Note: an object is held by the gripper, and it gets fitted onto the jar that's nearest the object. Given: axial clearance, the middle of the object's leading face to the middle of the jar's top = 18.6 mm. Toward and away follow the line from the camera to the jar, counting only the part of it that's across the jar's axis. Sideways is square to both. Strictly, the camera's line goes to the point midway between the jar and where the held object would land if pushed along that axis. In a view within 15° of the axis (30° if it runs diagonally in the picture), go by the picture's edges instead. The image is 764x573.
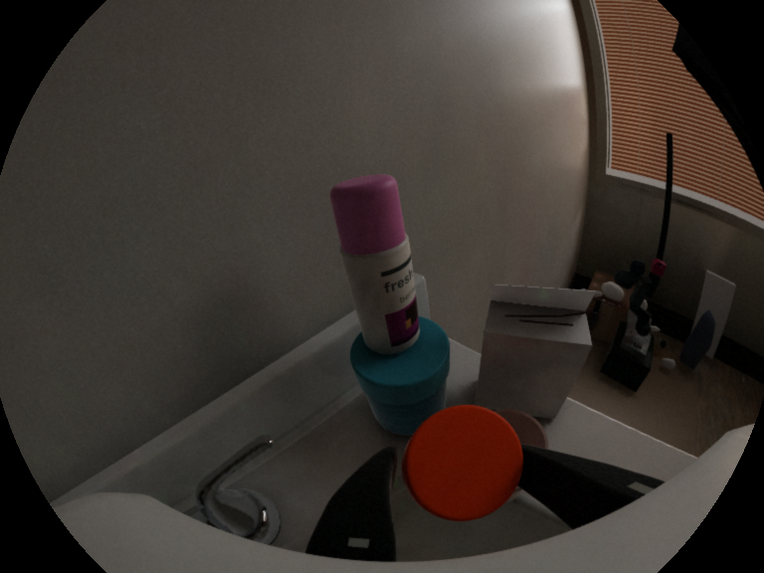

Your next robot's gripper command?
Swing the object's top 17° left and 11° farther from the camera, pivoting on its lower end. Move the object 22 mm right and 27 mm farther from the camera. Then guide it straight on.
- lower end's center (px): (457, 464)
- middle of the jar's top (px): (508, 444)
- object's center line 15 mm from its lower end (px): (466, 462)
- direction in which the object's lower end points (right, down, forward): [0.00, 0.64, 0.77]
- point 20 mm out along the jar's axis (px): (515, 429)
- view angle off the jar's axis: 26°
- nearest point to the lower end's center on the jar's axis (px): (514, 430)
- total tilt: 20°
